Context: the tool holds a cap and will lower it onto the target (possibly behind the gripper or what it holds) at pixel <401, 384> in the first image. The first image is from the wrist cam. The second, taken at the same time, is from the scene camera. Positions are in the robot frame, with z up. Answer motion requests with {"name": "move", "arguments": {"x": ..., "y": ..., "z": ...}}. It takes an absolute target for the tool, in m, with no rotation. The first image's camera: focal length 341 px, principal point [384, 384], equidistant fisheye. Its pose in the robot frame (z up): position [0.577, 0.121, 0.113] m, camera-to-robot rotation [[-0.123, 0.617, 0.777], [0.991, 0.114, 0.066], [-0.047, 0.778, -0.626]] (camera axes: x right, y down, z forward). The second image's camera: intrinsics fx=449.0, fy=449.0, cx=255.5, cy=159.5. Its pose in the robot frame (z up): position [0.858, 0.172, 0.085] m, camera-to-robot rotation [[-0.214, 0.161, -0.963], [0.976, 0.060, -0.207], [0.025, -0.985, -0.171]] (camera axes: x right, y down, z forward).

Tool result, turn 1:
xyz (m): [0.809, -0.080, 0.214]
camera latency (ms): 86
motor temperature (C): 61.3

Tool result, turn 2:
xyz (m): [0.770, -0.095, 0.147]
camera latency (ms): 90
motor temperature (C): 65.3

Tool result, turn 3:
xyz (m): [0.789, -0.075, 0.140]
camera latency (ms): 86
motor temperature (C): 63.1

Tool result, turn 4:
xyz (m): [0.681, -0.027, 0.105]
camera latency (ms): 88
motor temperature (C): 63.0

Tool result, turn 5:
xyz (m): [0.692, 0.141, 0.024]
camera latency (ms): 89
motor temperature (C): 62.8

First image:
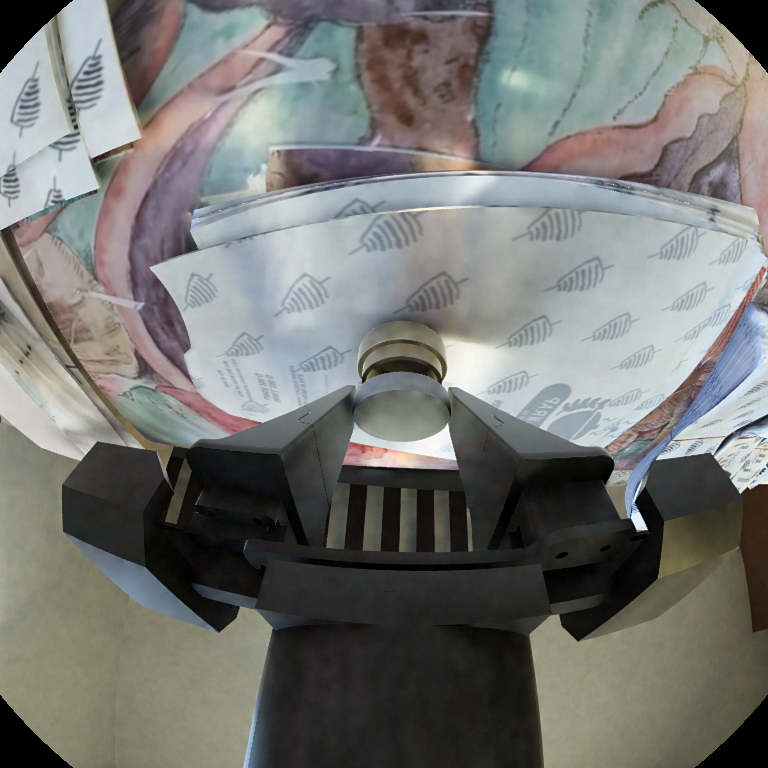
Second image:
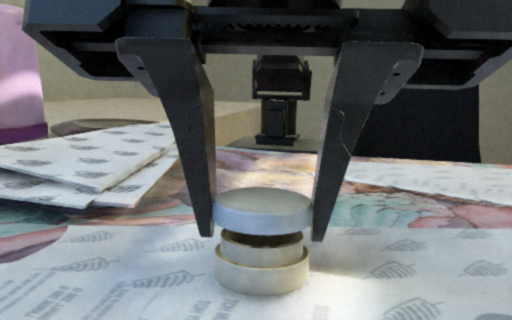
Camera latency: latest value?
89 ms
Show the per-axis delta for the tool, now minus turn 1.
[-0.117, 0.221, -0.190]
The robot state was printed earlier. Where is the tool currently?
[0.692, 0.141, 0.024]
